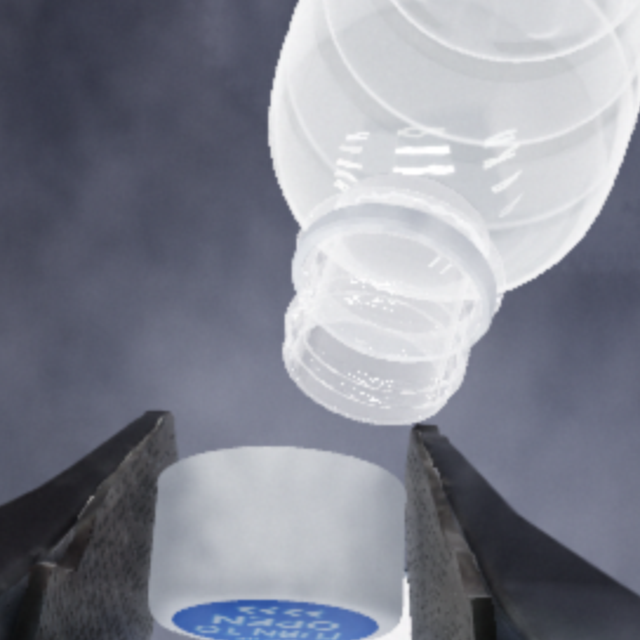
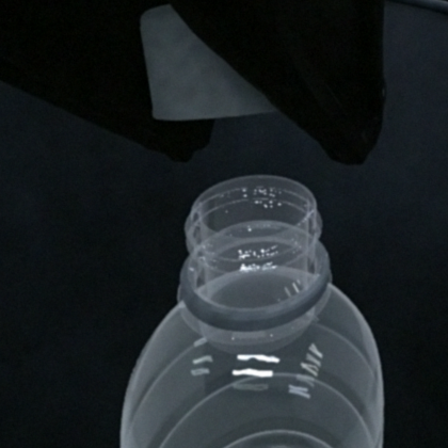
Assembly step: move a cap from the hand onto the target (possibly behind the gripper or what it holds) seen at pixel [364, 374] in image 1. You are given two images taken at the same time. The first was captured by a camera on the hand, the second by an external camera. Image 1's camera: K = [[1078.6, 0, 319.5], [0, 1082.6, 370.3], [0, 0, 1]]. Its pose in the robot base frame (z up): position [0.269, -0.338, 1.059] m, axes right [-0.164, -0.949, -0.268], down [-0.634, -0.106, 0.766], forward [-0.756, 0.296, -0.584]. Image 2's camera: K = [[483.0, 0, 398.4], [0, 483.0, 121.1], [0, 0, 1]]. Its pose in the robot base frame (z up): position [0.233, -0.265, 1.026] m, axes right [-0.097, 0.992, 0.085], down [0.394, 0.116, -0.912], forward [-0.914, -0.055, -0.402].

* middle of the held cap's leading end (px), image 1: [281, 492]
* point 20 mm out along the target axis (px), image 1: [327, 491]
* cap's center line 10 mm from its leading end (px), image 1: [277, 571]
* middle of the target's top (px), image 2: [255, 204]
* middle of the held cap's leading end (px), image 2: [253, 104]
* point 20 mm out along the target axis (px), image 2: [252, 115]
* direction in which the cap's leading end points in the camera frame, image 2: [0.09, 0.98, 0.15]
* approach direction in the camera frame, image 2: [-0.08, 0.91, 0.40]
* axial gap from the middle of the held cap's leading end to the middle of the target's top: 26 mm
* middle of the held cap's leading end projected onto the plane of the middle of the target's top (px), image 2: [258, 227]
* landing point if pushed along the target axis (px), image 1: [334, 338]
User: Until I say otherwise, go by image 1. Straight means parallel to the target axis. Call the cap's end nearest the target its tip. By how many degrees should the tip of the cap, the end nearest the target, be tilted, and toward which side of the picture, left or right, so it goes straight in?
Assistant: 15° to the right
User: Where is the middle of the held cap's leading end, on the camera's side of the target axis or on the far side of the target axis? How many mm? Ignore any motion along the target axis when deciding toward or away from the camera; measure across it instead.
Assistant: 6 mm to the camera's side
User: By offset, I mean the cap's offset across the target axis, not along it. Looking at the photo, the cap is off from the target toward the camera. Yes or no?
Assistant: Yes
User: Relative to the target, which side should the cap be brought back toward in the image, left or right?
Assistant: Right
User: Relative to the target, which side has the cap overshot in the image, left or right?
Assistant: Left
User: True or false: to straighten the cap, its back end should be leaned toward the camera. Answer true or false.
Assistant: true
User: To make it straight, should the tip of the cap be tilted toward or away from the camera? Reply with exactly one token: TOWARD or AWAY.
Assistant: AWAY
